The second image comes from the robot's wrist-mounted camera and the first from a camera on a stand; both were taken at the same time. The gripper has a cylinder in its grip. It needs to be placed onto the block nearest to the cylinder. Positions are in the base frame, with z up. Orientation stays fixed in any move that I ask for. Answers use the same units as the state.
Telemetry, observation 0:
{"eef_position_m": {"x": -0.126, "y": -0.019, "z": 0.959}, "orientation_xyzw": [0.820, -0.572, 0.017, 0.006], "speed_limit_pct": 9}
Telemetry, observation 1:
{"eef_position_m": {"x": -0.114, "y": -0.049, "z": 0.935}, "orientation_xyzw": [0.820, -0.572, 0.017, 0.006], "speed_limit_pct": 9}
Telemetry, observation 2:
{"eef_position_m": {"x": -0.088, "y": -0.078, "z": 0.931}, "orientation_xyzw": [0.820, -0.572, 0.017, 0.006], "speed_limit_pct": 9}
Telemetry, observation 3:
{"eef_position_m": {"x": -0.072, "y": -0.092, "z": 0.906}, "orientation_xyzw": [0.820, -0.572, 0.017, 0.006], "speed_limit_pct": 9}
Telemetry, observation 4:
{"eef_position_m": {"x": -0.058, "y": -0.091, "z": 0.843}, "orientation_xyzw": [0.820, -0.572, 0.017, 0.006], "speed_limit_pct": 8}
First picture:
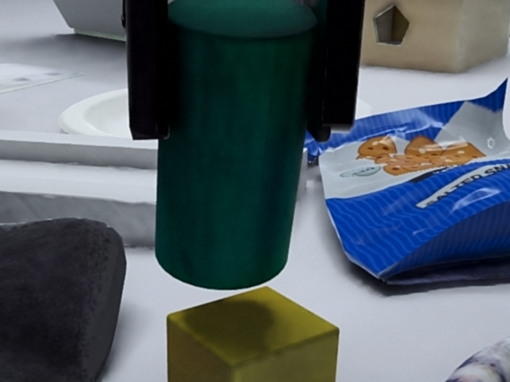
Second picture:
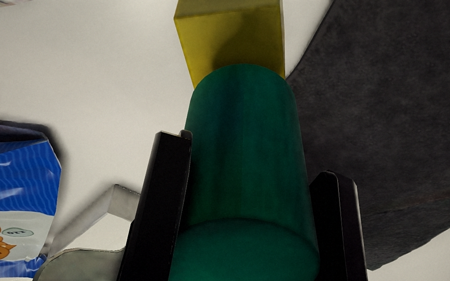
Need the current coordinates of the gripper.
{"x": -0.058, "y": -0.091, "z": 0.843}
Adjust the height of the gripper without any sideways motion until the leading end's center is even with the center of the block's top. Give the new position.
{"x": -0.058, "y": -0.091, "z": 0.829}
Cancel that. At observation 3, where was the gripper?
{"x": -0.072, "y": -0.092, "z": 0.906}
